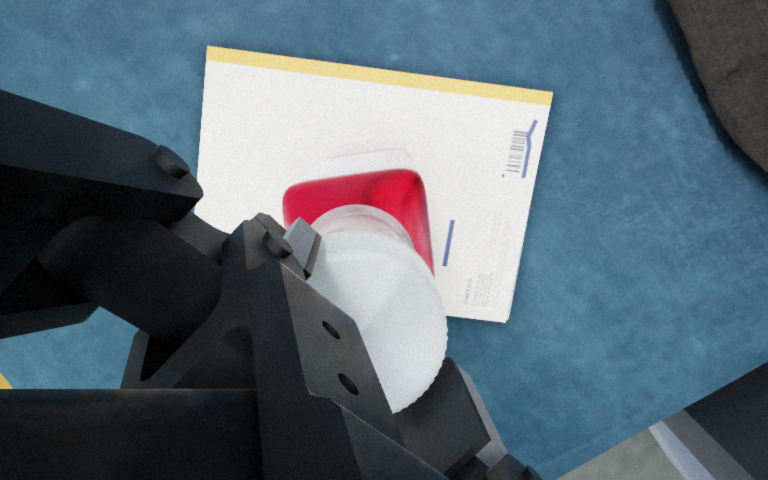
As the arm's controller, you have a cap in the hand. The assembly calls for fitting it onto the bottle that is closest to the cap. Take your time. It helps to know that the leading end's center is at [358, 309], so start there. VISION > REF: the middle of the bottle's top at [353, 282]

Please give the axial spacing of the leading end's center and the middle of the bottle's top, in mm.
30.6
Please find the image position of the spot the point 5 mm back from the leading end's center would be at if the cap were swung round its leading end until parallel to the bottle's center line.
[357, 317]
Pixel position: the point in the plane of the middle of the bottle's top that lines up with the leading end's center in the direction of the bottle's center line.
[362, 274]
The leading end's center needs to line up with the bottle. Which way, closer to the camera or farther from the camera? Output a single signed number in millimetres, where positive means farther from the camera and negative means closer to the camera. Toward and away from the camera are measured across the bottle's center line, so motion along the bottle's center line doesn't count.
2.6
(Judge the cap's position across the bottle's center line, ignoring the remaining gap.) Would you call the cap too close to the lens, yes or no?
Yes
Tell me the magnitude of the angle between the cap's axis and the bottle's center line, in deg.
1
